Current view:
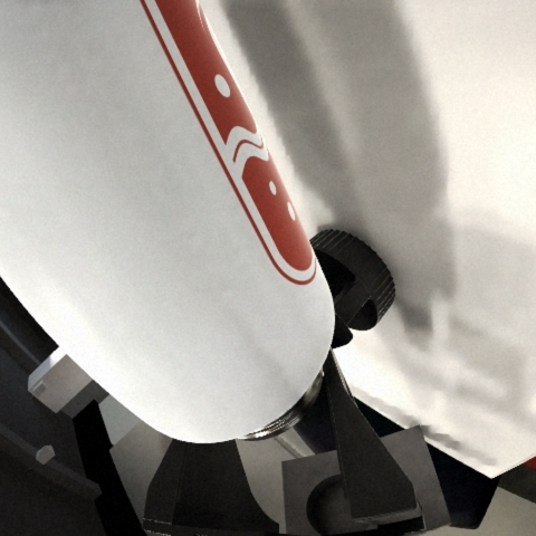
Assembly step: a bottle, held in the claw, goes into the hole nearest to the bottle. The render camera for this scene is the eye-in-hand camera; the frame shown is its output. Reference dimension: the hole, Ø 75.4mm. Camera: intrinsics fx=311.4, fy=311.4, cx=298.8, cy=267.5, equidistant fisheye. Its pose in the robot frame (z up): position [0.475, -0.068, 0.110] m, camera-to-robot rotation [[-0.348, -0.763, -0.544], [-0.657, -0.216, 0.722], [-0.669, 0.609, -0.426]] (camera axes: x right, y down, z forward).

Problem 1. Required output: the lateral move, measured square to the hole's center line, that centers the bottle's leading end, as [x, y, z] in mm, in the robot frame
[0.0, 3.7, 27.2]

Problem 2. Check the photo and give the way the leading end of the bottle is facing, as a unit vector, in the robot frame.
[-1.00, -0.03, -0.01]

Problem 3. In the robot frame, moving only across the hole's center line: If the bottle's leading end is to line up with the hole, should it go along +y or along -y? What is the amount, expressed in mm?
+y, 3.7 mm

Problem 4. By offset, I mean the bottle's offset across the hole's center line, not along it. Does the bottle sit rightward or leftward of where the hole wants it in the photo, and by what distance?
Rightward, 22.0 mm

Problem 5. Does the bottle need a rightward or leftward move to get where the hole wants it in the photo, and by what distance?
Leftward, 22.0 mm

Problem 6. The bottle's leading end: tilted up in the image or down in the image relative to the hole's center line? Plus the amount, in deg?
Down, 1°

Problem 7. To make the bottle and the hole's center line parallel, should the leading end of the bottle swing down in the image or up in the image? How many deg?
Up, 1°

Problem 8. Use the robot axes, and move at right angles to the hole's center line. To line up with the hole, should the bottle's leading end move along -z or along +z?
+z

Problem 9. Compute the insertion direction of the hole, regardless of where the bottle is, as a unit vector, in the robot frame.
[-1.00, 0.00, 0.00]

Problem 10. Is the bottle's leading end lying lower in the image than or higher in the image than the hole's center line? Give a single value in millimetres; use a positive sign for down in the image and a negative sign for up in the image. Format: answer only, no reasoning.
-16.4

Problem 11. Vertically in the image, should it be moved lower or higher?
Lower

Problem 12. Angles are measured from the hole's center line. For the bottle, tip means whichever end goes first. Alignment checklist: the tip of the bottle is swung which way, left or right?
right

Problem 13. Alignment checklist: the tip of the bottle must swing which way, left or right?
left
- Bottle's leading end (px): (264, 384)
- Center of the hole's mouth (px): (340, 506)
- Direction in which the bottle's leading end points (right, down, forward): [0.37, 0.77, 0.52]
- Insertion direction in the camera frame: [0.35, 0.76, 0.54]

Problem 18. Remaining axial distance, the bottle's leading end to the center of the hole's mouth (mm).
Unclear at this size: probably 206 to 243 mm. A closer look would help.
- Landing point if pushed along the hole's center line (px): (360, 489)
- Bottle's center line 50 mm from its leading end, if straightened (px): (207, 311)
